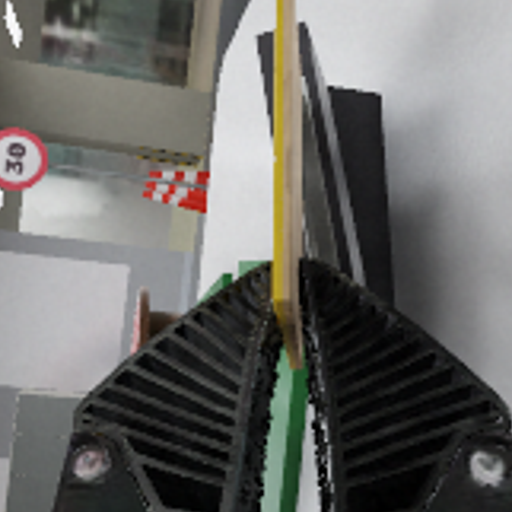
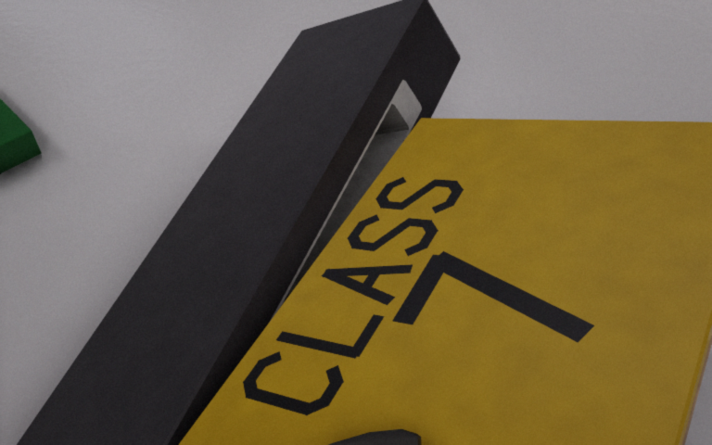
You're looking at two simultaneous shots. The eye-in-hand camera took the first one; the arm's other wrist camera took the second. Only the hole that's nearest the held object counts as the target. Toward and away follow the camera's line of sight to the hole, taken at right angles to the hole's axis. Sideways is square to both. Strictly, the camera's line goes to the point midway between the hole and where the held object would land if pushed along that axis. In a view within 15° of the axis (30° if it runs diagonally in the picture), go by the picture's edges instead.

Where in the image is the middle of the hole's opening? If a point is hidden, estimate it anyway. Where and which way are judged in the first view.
[317, 224]
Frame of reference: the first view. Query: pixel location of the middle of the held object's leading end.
[296, 221]
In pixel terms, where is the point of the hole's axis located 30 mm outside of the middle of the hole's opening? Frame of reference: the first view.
[288, 165]
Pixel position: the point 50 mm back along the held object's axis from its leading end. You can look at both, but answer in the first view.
[282, 105]
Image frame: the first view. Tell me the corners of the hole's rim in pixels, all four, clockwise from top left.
[284, 99], [306, 93], [356, 370], [330, 375]
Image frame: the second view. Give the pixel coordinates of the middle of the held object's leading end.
[310, 277]
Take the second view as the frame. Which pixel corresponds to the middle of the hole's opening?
[305, 295]
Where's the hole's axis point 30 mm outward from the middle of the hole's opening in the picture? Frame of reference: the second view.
[489, 297]
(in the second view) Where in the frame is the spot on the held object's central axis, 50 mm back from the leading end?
[709, 342]
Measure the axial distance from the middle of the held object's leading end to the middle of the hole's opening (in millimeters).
4.3 mm
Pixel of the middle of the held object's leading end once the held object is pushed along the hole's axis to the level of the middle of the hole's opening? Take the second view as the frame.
[287, 278]
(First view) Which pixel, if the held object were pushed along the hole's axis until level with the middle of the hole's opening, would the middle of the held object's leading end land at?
[300, 228]
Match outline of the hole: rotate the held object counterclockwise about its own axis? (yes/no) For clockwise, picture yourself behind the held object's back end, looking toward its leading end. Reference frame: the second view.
yes
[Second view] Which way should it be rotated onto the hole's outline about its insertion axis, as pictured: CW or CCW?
CCW
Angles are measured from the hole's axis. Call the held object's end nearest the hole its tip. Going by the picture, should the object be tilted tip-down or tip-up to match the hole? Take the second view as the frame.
tip-down
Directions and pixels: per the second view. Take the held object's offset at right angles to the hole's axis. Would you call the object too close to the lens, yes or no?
Yes
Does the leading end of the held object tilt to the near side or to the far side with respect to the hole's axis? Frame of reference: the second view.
near side
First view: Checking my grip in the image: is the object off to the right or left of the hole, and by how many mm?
Left, 4.2 mm
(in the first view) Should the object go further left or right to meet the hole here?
right
